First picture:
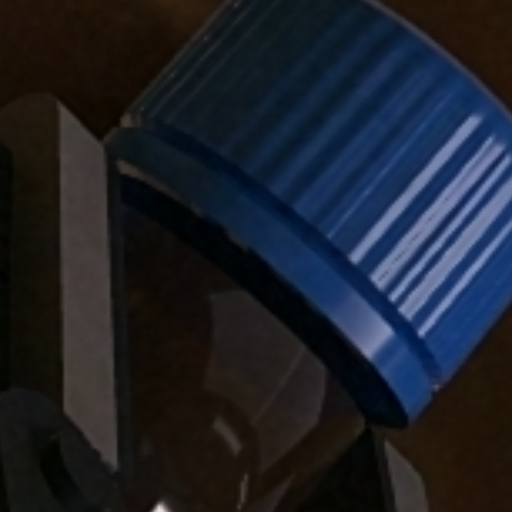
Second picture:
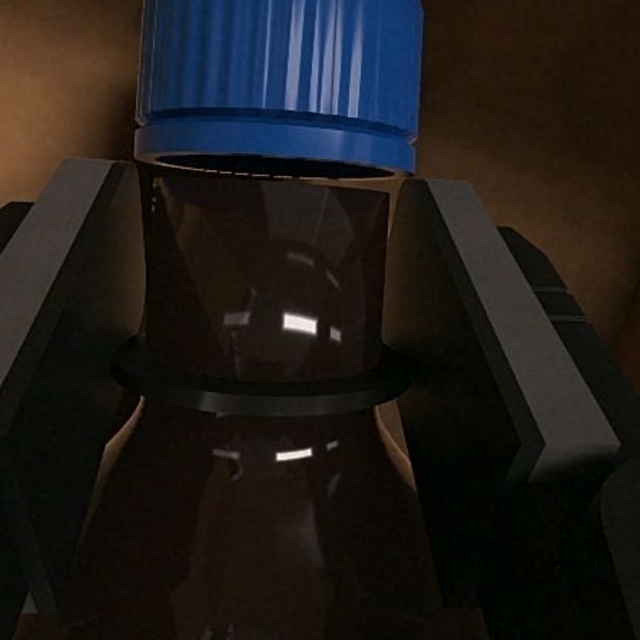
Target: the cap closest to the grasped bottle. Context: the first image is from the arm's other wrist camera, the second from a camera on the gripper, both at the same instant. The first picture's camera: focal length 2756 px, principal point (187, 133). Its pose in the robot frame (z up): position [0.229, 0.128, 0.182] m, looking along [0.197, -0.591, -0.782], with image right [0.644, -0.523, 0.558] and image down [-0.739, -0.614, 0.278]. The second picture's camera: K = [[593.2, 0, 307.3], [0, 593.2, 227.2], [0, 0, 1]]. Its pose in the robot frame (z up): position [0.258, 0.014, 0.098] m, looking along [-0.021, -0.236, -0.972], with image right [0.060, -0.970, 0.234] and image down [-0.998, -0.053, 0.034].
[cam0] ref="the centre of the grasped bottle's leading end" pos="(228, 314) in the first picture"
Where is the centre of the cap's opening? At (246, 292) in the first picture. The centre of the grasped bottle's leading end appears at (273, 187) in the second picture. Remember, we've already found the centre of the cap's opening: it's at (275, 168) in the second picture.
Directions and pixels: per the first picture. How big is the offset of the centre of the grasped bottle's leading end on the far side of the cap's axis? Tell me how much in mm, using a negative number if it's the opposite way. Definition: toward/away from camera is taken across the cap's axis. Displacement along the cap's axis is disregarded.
-0.3
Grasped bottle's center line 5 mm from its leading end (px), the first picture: (182, 367)
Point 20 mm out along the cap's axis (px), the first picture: (63, 507)
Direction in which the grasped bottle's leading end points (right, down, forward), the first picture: [0.65, -0.74, 0.20]
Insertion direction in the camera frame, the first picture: [0.64, -0.74, 0.20]
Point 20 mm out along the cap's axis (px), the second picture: (265, 350)
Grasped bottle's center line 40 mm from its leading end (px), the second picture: (251, 550)
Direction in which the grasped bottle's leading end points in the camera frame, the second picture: [0.06, -1.00, -0.02]
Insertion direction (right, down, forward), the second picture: [0.06, -1.00, -0.02]
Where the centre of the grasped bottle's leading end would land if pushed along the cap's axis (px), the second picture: (274, 168)
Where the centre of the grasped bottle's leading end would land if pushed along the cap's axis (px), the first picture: (246, 292)
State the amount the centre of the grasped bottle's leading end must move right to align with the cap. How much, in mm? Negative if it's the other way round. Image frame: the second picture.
+0.1
